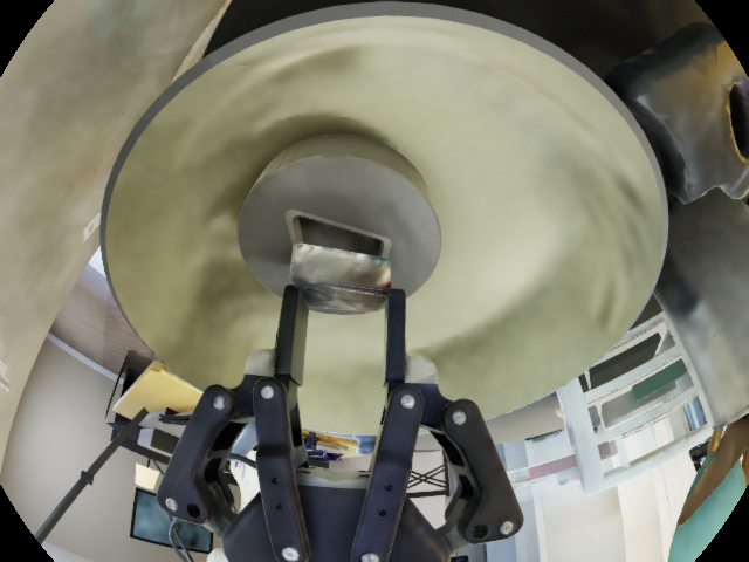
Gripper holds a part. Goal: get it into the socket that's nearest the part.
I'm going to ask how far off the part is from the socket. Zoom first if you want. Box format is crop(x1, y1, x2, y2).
crop(260, 170, 430, 340)
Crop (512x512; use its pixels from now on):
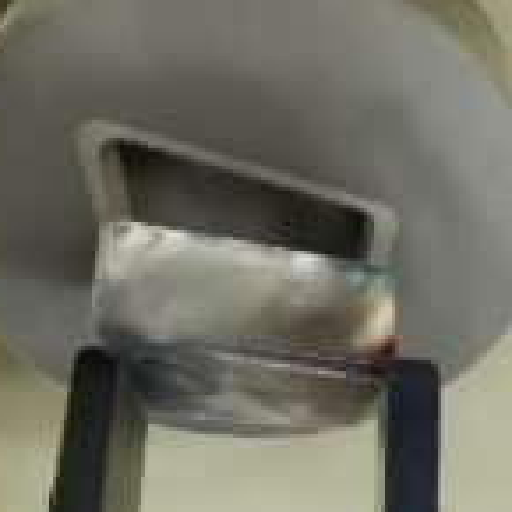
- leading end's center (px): [247, 288]
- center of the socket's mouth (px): [232, 252]
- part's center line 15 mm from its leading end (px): [244, 383]
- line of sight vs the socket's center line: 42°
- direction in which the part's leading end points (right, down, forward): [-0.01, -0.92, 0.40]
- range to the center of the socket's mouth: 13.7 cm
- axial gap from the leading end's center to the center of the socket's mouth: 8.0 mm
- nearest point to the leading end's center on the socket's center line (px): [228, 288]
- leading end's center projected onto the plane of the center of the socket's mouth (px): [251, 252]
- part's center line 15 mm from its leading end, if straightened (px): [239, 364]
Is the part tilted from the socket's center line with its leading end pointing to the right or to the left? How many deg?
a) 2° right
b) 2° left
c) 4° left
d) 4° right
c
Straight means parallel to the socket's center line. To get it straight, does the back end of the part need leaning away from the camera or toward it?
Toward the camera
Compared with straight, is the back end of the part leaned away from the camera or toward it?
Away from the camera
